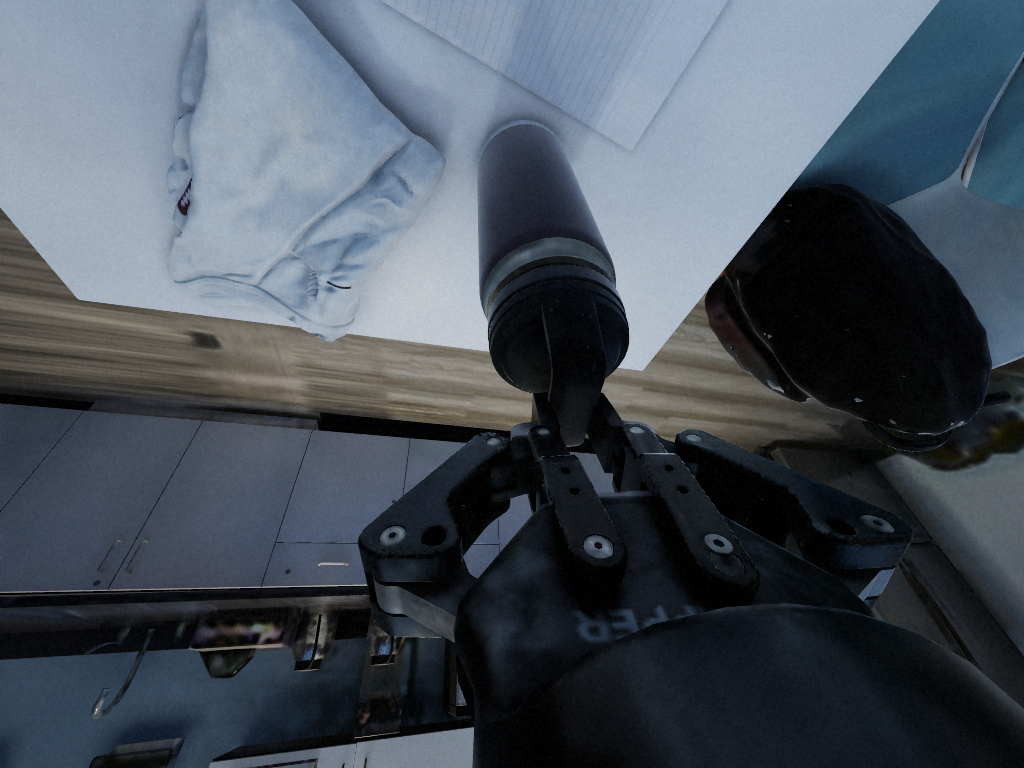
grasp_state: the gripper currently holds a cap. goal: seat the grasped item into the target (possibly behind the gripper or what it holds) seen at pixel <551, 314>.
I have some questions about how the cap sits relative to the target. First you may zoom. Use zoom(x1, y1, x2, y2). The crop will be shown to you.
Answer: zoom(430, 190, 680, 440)
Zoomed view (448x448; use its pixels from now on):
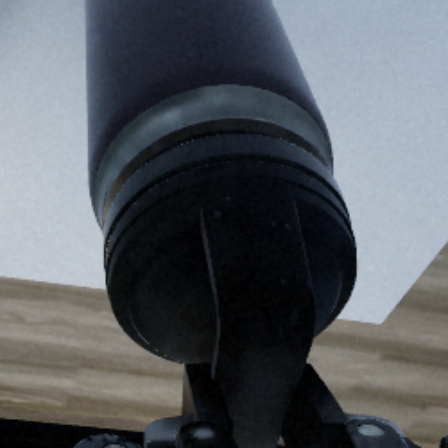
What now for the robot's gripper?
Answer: Shift the cap 0.0007 m left and 0.0010 m farther from the camera. Then guide it straight in.
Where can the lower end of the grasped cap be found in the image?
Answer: (220, 222)
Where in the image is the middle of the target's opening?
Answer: (218, 222)
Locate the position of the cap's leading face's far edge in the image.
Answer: (234, 292)
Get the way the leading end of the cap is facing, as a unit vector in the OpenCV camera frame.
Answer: [-0.04, -0.78, 0.63]
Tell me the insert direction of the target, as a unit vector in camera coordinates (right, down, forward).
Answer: [-0.07, -0.78, 0.62]
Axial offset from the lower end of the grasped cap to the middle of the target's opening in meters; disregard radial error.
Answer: 0.0016 m
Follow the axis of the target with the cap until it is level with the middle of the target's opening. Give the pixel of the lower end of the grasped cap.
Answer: (219, 219)
